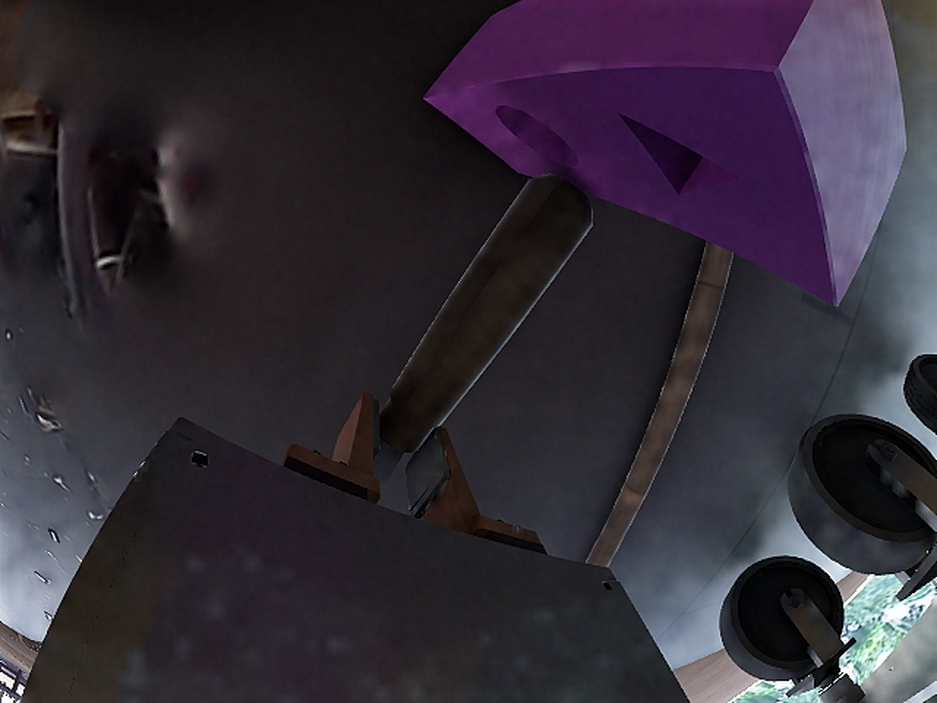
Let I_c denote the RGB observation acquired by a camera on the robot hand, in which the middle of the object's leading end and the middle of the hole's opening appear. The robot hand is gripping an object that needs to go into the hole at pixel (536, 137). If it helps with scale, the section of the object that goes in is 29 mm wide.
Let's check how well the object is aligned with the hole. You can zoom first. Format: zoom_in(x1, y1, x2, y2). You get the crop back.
zoom_in(360, 70, 720, 430)
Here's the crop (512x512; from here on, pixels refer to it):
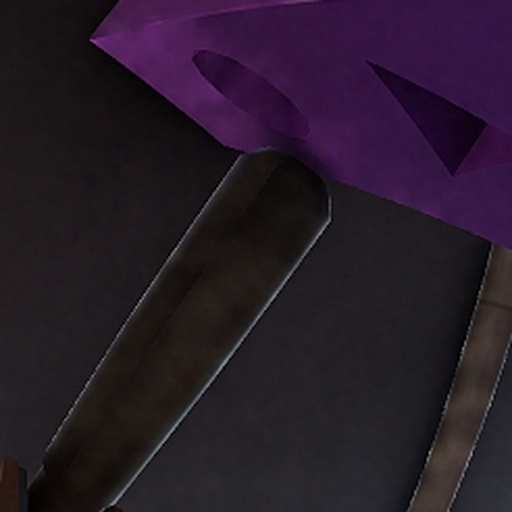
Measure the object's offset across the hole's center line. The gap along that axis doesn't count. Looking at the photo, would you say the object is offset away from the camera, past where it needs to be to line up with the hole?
Yes
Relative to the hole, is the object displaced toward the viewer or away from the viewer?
Away from the viewer
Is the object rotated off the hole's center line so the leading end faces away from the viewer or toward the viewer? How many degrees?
0 degrees
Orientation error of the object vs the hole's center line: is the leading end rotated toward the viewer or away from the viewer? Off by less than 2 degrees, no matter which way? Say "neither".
neither
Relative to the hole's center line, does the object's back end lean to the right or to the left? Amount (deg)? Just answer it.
1 degree right
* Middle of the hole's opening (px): (250, 95)
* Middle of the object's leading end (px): (297, 169)
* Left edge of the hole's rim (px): (191, 55)
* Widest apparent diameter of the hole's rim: 143 px
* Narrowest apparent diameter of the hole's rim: 38 px
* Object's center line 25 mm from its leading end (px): (243, 245)
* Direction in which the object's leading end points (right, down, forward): [0.56, -0.79, -0.24]
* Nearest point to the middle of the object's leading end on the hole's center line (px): (241, 106)
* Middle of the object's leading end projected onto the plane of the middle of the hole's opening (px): (305, 159)
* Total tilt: 1 degree
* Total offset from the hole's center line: 28 mm
